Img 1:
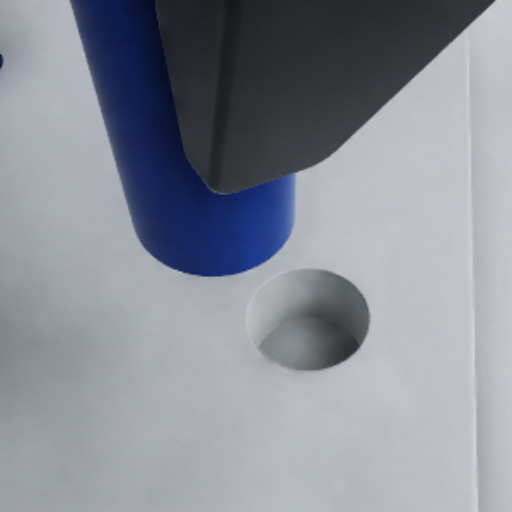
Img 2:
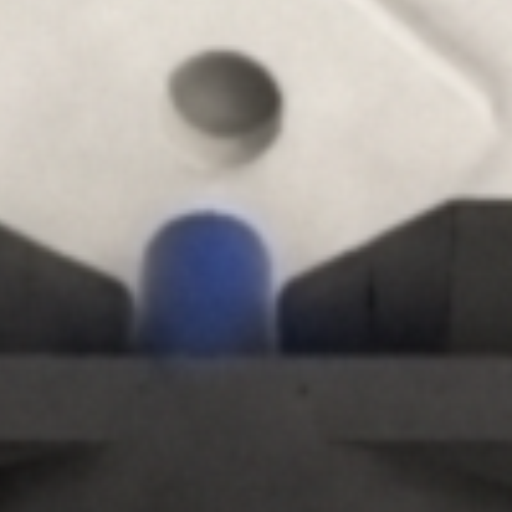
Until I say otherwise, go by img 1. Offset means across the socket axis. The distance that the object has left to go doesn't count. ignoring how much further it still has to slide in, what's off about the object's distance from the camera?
it's too close

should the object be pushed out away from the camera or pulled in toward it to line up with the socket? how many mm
pushed out away from the camera, 5.2 mm

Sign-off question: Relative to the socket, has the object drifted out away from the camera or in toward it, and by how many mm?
In toward the camera, 5.2 mm

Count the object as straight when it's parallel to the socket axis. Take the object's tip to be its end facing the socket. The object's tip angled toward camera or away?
away

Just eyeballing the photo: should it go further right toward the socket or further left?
It should go further right.

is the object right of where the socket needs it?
no

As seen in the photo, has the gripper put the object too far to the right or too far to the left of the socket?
It has put it too far to the left.
